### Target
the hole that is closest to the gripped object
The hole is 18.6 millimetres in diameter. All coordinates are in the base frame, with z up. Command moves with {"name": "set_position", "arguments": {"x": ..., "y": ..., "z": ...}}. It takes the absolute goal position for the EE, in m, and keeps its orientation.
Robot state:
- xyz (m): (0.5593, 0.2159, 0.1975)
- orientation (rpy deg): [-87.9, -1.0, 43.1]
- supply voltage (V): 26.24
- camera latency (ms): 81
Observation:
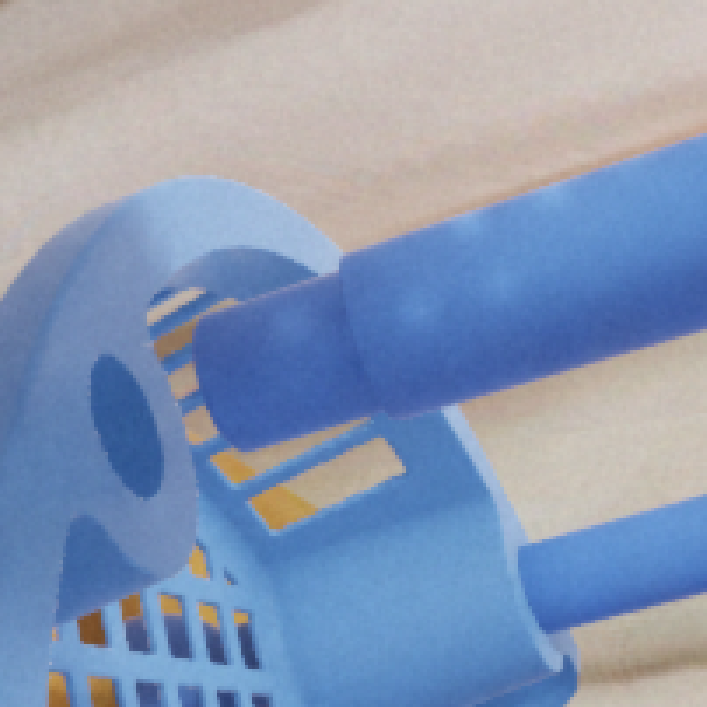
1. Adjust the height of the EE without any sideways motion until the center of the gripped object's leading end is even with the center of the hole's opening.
{"name": "set_position", "arguments": {"x": 0.5593, "y": 0.2159, "z": 0.1853}}
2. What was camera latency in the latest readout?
81 ms
